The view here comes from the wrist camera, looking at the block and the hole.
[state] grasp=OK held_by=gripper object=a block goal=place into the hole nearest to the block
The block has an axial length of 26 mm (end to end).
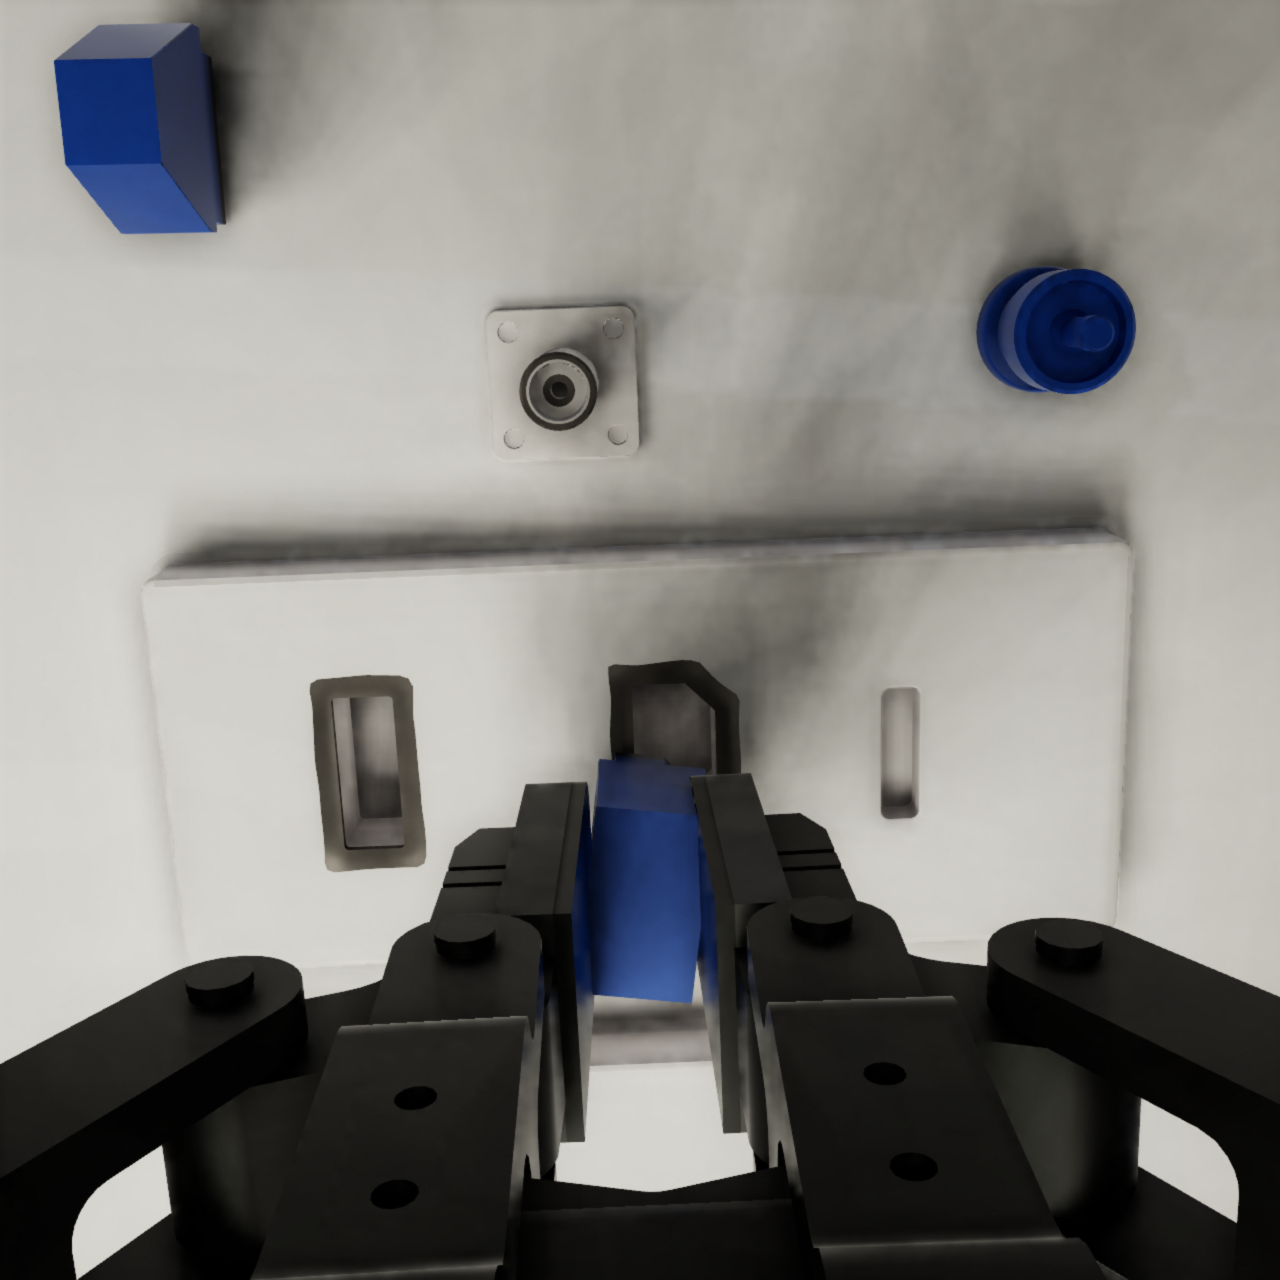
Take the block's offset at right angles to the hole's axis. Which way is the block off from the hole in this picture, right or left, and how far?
Left, 4.7 mm
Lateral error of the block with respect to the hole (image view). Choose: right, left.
Left
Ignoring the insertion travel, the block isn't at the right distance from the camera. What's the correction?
Bring it closer to the camera.
